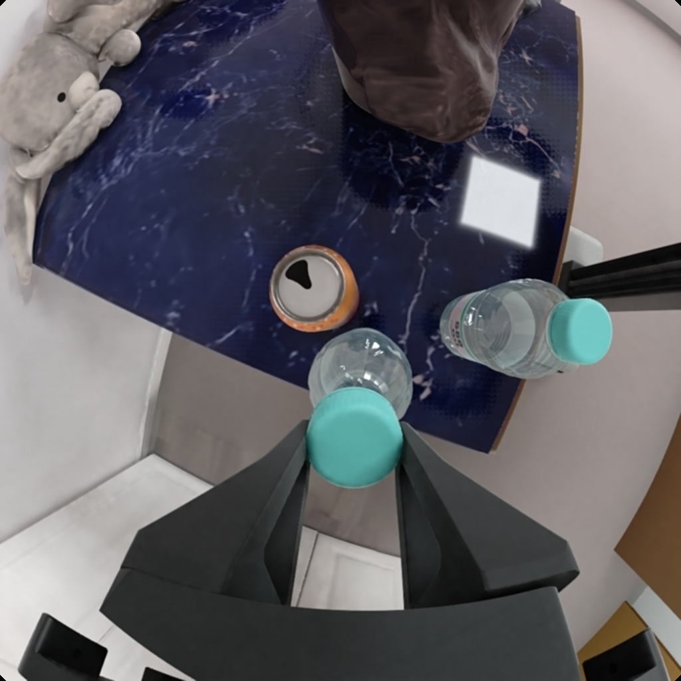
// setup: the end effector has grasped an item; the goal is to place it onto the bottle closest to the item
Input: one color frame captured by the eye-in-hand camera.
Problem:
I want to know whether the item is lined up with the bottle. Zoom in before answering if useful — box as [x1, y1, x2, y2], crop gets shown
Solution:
[230, 340, 420, 530]
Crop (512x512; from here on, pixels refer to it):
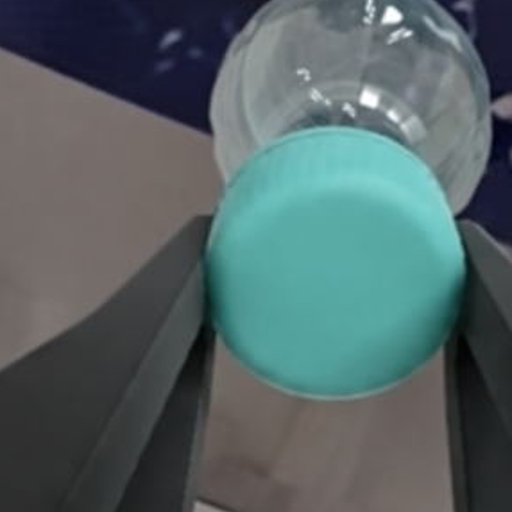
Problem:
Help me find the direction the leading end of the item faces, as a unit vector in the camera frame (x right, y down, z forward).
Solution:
[0.02, -0.12, 0.99]
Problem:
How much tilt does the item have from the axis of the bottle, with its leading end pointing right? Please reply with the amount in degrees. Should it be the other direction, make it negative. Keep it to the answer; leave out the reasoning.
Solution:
-4.0
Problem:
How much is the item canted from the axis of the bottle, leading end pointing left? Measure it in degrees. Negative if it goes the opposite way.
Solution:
4.0
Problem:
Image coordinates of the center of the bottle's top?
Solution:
x=342, y=173
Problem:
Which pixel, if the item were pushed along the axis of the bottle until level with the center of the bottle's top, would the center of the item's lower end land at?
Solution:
x=343, y=173
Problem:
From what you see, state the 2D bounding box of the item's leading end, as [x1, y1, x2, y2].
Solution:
[212, 126, 451, 344]
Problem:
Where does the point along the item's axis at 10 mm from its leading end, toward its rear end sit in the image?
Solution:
x=334, y=272
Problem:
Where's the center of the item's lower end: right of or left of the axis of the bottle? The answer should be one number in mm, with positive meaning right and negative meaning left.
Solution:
0
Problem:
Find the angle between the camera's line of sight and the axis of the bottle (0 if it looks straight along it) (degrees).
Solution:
14.3
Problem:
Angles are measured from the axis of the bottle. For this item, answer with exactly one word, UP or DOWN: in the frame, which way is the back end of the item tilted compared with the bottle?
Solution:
DOWN
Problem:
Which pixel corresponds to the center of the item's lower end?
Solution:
x=332, y=241
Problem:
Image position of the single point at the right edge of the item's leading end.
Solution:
x=451, y=239
